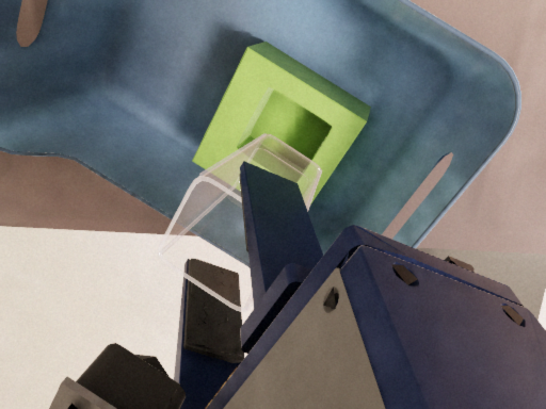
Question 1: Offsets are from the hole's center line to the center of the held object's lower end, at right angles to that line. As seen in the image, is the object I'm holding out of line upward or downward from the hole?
downward
